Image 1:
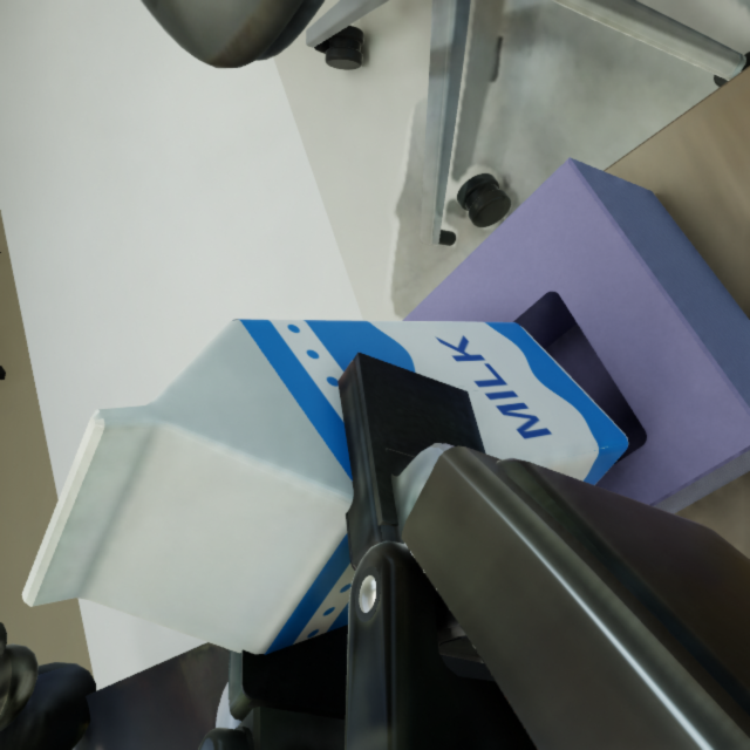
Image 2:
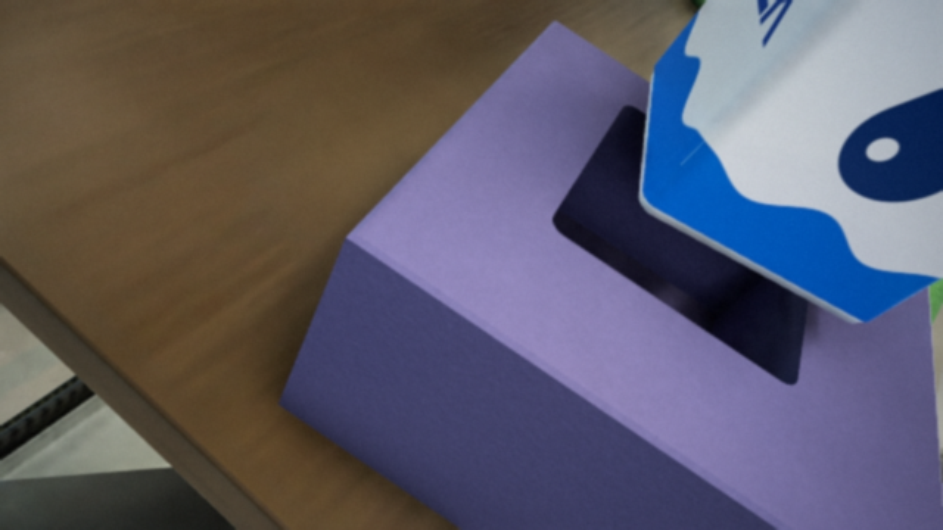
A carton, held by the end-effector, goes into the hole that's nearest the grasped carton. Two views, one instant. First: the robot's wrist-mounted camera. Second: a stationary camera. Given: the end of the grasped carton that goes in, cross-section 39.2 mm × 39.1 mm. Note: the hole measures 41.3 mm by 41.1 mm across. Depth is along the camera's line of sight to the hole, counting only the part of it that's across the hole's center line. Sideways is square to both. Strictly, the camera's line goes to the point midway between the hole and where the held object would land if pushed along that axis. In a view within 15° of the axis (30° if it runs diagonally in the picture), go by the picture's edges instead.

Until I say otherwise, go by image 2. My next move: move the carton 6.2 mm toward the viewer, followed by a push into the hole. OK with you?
Not yet. Swing the carton's back end 3° to the left, pivoting on its leading end. Roll it 13° clockwise, as seen from its back end. Then make that move, and push it straight in.

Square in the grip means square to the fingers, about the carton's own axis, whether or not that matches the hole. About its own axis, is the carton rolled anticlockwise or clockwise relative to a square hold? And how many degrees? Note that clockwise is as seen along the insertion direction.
anticlockwise, 4°

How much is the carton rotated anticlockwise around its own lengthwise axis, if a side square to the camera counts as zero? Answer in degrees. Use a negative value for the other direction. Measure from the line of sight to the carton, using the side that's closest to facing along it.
29
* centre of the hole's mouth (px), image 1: (533, 410)
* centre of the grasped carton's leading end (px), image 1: (527, 438)
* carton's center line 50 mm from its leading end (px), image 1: (369, 464)
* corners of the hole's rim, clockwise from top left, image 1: (437, 386), (553, 286), (653, 440), (514, 529)
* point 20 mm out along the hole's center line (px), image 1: (484, 414)
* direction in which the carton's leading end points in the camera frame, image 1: [0.71, -0.04, 0.70]
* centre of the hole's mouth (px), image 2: (699, 226)
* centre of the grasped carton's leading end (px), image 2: (738, 191)
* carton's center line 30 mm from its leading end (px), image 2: (901, 44)
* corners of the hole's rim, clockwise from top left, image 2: (625, 99), (817, 227), (796, 391), (547, 225)
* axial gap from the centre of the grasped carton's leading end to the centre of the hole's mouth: 5.5 mm
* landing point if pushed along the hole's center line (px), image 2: (716, 213)
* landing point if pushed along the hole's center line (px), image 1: (540, 436)
